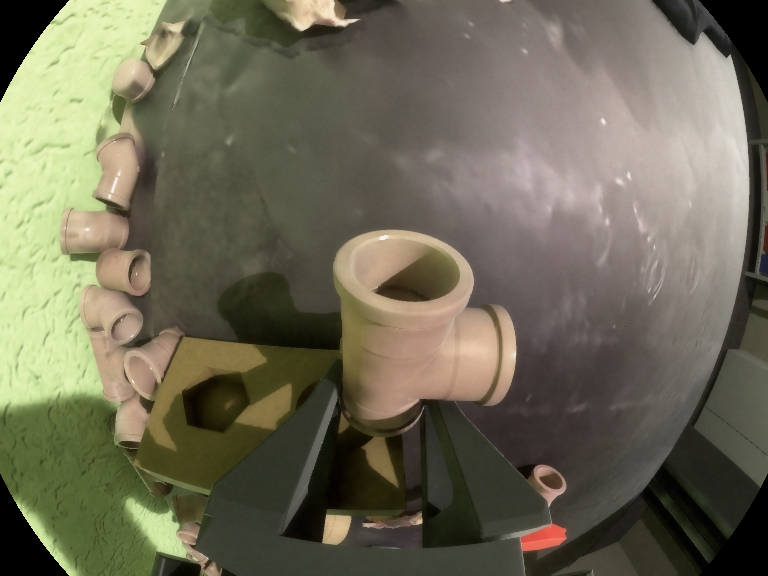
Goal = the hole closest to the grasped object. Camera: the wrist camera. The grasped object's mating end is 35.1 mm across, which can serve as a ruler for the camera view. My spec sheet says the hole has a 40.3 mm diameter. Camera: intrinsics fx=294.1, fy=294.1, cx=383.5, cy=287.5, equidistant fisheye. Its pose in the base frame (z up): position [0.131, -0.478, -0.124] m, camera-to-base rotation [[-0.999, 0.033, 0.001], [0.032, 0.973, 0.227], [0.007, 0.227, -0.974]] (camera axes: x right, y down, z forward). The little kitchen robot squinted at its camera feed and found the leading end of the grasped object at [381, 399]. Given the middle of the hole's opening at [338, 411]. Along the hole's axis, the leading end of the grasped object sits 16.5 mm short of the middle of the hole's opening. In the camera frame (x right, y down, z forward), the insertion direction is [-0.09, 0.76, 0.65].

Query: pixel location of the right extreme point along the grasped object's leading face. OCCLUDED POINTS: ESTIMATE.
[423, 399]

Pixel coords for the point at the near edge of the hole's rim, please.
[335, 452]

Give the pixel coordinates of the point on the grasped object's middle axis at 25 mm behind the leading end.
[387, 365]

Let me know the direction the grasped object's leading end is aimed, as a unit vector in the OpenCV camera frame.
[-0.09, 0.76, 0.64]

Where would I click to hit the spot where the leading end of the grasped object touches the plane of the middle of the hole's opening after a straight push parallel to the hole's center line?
[378, 415]

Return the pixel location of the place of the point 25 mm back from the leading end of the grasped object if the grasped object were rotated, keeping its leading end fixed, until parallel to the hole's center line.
[387, 365]

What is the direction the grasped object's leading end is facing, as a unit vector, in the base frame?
[0.12, 0.88, -0.45]

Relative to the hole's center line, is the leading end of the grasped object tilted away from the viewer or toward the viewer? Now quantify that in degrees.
0 degrees

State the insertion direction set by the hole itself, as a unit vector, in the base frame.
[0.11, 0.88, -0.46]

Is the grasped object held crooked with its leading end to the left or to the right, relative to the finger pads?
left

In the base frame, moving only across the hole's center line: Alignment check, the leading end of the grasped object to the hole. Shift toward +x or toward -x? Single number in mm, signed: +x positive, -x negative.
18.4

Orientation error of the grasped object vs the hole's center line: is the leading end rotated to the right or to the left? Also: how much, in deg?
0 degrees

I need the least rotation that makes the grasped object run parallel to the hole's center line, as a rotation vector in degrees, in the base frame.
[0, 0, 0]

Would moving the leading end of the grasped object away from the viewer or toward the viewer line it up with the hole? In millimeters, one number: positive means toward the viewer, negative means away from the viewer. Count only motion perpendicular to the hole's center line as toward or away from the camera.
-0.9

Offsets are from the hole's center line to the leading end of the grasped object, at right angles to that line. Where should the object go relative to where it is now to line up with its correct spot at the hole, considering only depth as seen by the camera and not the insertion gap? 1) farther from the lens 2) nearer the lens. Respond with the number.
1
